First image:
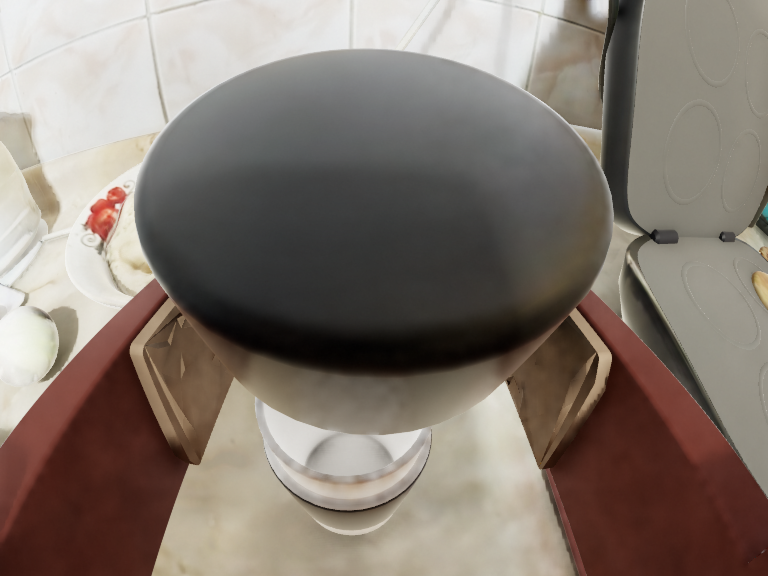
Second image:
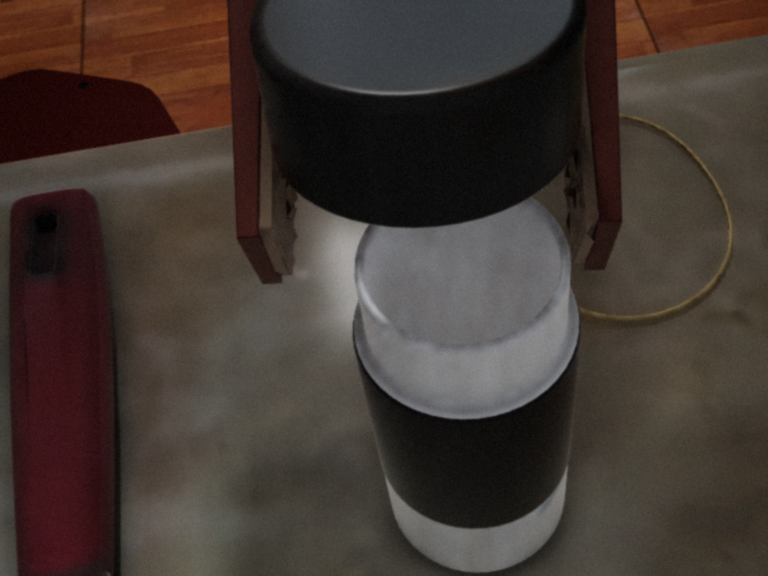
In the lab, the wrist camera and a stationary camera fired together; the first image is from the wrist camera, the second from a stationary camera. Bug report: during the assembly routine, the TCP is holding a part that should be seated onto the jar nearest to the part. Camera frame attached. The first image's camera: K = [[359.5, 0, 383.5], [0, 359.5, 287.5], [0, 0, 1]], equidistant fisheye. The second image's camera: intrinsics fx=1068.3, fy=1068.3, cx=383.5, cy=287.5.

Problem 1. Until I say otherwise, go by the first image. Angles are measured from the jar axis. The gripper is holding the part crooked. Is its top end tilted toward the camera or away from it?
toward
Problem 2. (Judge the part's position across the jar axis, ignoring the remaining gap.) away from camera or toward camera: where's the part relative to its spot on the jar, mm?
away from camera, 1.4 mm
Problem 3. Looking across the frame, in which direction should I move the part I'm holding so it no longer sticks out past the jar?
To the left.
